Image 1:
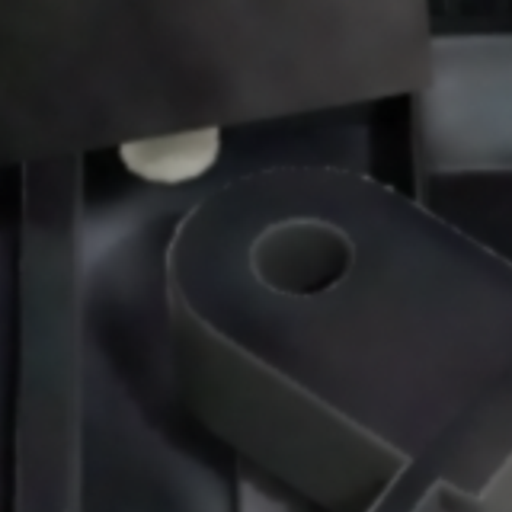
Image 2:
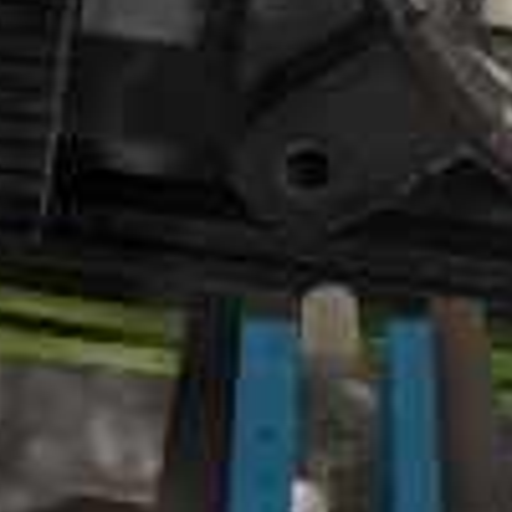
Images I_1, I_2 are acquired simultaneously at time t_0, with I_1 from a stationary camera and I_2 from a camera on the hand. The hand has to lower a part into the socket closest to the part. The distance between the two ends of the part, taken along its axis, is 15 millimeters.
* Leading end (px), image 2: (329, 303)
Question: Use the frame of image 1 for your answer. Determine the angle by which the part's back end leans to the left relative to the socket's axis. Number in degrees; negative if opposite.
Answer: 0
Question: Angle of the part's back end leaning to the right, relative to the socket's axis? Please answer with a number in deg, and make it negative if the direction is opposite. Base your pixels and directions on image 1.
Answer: 0
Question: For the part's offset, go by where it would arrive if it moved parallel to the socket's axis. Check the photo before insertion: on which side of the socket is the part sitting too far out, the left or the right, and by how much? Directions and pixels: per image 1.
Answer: The left, 5 mm
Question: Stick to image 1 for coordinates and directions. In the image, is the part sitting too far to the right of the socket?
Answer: No
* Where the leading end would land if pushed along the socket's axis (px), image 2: (330, 232)
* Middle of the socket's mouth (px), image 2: (307, 170)
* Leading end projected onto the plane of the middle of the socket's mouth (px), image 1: (179, 308)
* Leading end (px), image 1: (170, 153)
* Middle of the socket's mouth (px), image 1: (302, 256)
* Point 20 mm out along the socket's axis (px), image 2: (304, 314)
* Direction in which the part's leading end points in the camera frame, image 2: [-0.01, -0.46, 0.89]
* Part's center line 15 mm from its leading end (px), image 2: (331, 425)
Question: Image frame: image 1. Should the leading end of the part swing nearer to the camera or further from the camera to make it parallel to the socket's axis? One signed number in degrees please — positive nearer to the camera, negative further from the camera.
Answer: 1
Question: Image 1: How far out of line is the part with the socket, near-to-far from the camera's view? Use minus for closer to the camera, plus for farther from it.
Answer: -3 mm
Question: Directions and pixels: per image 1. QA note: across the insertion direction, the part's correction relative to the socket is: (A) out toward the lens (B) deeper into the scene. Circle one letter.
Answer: B
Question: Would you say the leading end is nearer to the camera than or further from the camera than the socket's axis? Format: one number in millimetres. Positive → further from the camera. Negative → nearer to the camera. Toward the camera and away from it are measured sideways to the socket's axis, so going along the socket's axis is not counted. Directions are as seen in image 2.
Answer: 6
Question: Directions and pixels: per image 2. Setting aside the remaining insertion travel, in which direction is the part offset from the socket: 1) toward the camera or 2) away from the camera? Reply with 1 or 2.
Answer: 2
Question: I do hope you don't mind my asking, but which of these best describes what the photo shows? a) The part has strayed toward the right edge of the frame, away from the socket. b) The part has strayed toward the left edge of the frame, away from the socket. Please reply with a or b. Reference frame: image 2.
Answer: a
